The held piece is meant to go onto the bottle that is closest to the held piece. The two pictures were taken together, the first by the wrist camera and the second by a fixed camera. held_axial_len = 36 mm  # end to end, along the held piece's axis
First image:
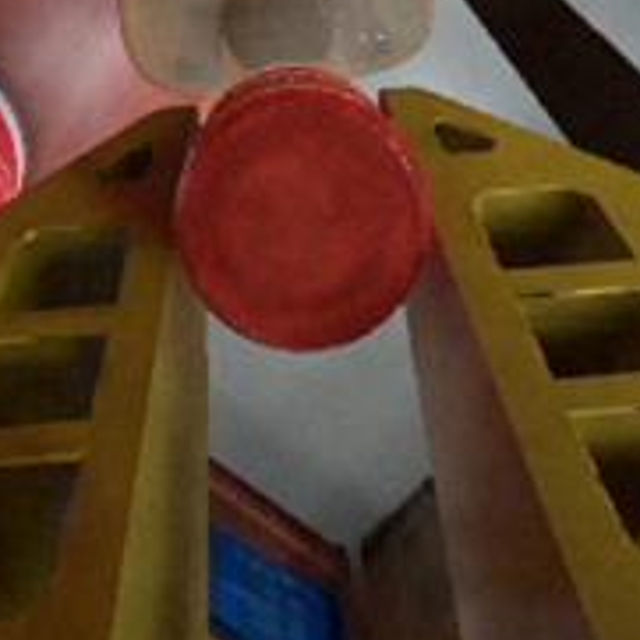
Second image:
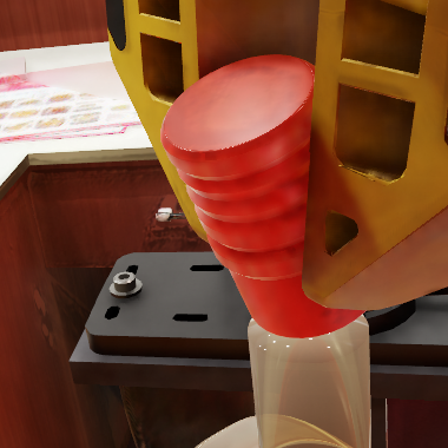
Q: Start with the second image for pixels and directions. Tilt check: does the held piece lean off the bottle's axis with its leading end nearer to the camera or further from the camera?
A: further
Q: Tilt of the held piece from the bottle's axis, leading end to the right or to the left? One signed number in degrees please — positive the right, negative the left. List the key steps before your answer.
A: Leading end at (313, 289)
30 mm back along its center line: (251, 139)
If it were straight, that would be at (303, 107)
The difference has a component of 52.6 px to the left
At about 7.5 px/mm, that's 52.6 / 7.5 = 7.0 mm
Its tail end leans asin(7.0 / 30) = 13° that way, so its leading end points to the right
Answer: 13
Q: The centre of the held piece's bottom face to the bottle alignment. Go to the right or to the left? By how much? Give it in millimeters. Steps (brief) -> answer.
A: Leading end at (313, 289), bottle at (307, 328)
Gap along the axis ≈ 6.3 mm
Pushed straight on, it lands at (315, 323)
Its miss has a component of 8.8 px to the right
Scale that way ≈ 6.58 px/mm
Offset = 8.8 / 6.58 = 1.3 mm
Answer: left, 1.3 mm
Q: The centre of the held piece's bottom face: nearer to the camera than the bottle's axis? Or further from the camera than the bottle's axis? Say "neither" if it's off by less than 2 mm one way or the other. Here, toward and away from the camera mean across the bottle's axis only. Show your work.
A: The second image: leading end at (313, 289), bottle at (307, 328)
The first image: leading end at (292, 144), bottle at (287, 108)
Let g be the gap along the axis, d the offset away from the second image's camera, and s the offset to the right in the second image
s ≈ 1.3 mm
In the second image it looks 5.9 mm out along the axis: 0.82 g + 0.57 d = 5.9
In the first image it looks 0.1 mm across the axis (right is positive): 0.74 d - 0.67 s = 0.1
Solving: g = 6.3 mm, d = 1.3 mm
Answer: neither
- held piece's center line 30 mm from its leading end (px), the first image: (299, 203)
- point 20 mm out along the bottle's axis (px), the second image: (300, 215)
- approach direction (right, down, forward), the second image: [0.18, 0.87, 0.46]
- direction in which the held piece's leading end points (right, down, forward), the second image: [0.44, 0.71, 0.55]
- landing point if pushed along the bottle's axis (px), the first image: (289, 121)
